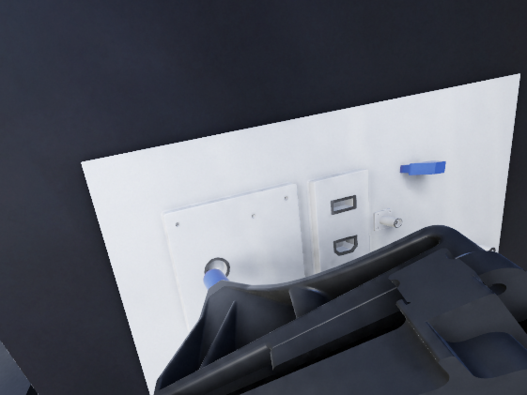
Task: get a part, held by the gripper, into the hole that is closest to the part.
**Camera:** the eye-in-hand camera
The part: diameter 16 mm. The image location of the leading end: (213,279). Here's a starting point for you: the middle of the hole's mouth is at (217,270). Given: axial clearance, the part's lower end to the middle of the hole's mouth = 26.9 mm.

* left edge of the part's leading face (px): (202,279)
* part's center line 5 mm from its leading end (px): (215,281)
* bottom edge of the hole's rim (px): (216,280)
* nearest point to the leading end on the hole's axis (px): (228,283)
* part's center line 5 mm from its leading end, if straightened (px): (215,281)
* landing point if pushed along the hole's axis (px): (204,266)

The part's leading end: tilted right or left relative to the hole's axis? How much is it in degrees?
right, 1°

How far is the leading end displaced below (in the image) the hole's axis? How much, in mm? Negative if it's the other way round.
-4

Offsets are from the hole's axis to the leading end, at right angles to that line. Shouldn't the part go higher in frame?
No
